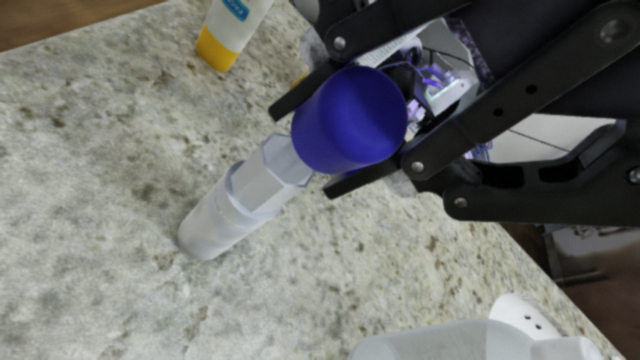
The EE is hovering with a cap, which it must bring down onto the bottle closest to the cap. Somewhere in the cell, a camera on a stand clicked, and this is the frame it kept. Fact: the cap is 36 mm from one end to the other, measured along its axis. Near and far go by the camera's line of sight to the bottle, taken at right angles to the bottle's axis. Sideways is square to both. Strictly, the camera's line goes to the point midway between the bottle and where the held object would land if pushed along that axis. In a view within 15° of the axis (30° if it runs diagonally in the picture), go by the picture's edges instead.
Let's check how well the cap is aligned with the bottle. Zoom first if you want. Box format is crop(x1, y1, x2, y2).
crop(190, 50, 420, 280)
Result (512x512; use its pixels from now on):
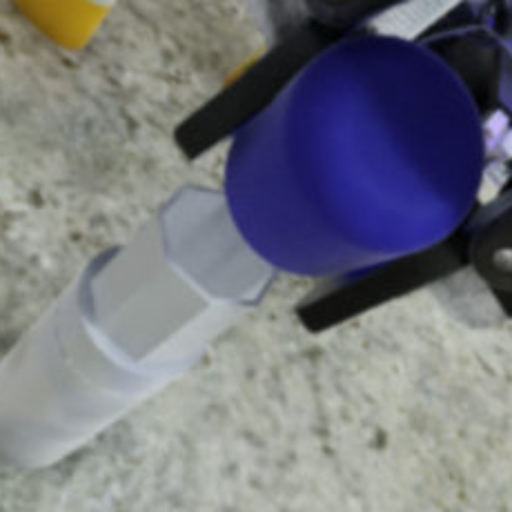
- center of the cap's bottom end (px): (311, 187)
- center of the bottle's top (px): (220, 243)
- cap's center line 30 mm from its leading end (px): (388, 144)
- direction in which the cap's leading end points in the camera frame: [-0.38, 0.09, 0.92]
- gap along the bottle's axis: 21 mm
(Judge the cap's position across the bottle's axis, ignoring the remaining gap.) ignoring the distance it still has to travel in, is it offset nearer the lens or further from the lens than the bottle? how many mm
further from the lens, 8 mm
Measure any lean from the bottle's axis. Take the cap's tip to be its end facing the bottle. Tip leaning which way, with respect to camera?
Away from the camera.
